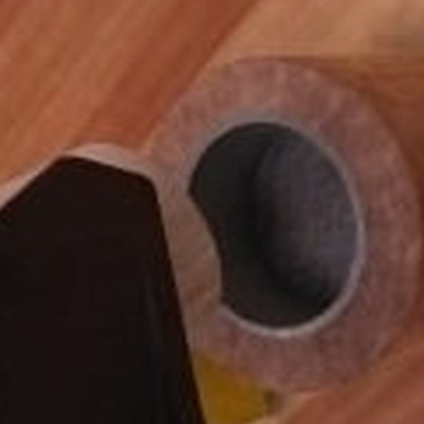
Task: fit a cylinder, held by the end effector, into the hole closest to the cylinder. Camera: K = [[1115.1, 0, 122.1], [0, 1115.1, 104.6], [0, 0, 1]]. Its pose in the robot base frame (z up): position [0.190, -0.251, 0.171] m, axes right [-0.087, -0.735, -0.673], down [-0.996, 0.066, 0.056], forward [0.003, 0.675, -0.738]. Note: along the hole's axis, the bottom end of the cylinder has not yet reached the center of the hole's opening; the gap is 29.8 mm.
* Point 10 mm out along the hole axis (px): (222, 235)
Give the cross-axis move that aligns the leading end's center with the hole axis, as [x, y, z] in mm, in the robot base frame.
[-0.8, 0.5, 0.0]
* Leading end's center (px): (128, 251)
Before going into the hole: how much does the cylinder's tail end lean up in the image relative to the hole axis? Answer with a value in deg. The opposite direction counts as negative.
-14
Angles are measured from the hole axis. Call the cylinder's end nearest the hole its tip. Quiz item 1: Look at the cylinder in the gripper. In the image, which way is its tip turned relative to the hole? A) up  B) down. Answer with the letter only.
A
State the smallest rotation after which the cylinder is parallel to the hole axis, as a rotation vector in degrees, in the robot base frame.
[-1, 14, 0]
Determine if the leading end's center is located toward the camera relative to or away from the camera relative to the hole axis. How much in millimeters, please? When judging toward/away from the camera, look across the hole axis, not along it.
Toward, 0.6 mm
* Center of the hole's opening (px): (265, 225)
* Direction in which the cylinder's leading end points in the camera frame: [0.62, -0.30, 0.72]
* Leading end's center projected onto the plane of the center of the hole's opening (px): (267, 219)
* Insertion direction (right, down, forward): [0.67, -0.06, 0.74]
